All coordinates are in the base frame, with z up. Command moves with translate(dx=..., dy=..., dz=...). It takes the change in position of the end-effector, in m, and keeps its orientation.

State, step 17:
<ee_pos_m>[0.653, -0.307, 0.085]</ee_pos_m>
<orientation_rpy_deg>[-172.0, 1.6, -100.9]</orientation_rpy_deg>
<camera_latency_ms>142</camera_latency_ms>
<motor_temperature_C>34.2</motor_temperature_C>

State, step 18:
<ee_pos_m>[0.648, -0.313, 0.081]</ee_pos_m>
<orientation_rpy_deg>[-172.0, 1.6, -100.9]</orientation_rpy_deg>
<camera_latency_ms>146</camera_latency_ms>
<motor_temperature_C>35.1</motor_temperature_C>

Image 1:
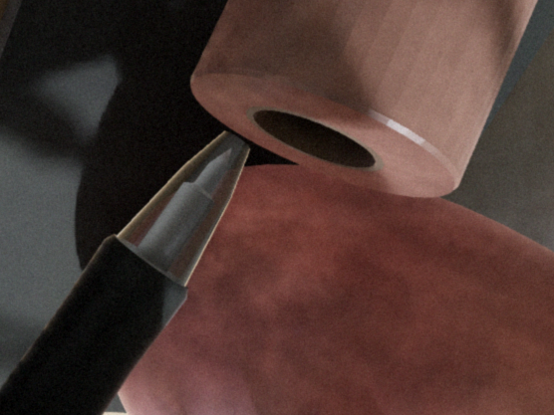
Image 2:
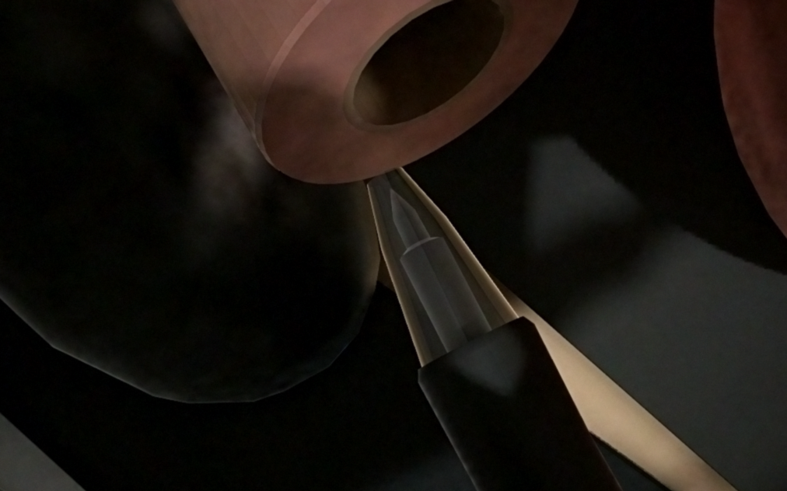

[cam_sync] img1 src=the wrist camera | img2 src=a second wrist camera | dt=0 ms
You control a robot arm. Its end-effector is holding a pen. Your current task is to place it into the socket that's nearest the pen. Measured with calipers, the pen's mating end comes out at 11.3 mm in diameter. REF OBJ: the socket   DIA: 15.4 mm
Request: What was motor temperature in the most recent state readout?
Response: 35.1 C
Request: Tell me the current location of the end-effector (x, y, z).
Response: [0.648, -0.313, 0.081]
